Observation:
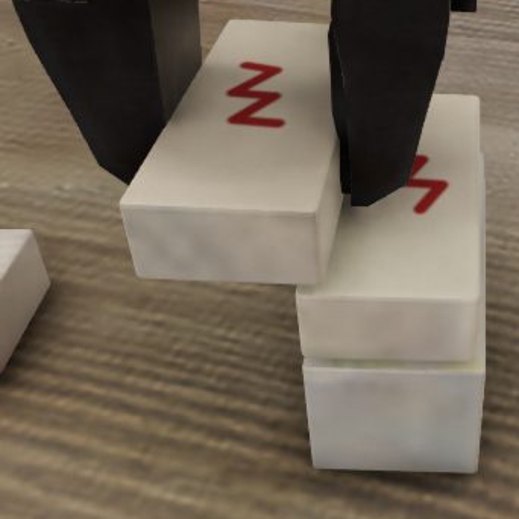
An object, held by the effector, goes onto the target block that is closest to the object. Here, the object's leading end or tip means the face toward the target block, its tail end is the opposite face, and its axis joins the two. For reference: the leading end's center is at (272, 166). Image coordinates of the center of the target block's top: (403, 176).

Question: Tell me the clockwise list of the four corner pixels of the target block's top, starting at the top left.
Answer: (348, 87), (481, 93), (482, 301), (291, 295)

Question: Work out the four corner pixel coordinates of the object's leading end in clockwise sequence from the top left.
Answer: (236, 80), (370, 86), (323, 288), (132, 280)

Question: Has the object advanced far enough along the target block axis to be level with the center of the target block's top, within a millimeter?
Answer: Yes

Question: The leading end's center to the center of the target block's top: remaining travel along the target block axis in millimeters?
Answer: 1 mm

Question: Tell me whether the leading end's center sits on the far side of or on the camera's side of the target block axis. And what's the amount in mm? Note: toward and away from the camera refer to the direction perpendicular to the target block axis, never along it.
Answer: Far side, 5 mm

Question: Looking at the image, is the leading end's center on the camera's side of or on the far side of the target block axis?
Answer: Far side

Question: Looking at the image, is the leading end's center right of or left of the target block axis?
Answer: Left

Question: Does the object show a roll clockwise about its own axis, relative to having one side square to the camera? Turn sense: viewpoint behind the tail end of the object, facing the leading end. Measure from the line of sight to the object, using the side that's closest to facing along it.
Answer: Yes

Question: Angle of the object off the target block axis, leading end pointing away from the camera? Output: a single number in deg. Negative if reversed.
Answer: 0
